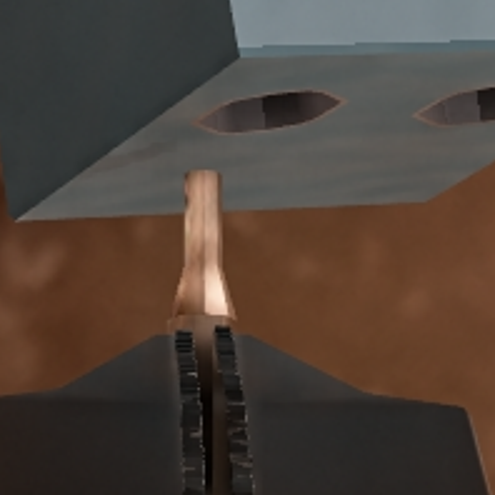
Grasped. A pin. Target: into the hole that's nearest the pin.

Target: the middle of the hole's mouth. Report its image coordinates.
(269, 112)
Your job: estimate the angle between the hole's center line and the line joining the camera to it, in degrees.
76°
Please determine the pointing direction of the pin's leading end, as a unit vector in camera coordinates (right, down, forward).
[0.02, -0.91, 0.41]
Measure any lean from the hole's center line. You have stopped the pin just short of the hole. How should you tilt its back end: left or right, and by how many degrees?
Right, 9°
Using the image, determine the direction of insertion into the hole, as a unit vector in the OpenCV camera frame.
[-0.14, -0.90, 0.40]
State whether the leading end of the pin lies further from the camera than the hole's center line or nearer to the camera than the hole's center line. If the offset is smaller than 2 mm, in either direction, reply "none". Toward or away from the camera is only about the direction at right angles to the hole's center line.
further
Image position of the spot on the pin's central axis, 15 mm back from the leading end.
(202, 408)
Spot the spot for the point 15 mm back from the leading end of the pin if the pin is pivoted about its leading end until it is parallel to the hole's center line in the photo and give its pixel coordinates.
(241, 405)
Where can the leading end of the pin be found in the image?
(203, 174)
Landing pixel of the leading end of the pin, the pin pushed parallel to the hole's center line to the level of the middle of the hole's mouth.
(196, 134)
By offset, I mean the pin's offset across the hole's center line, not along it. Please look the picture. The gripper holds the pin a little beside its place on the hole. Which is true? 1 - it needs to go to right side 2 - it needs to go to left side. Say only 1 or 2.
1
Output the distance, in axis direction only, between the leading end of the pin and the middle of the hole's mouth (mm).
2.7 mm
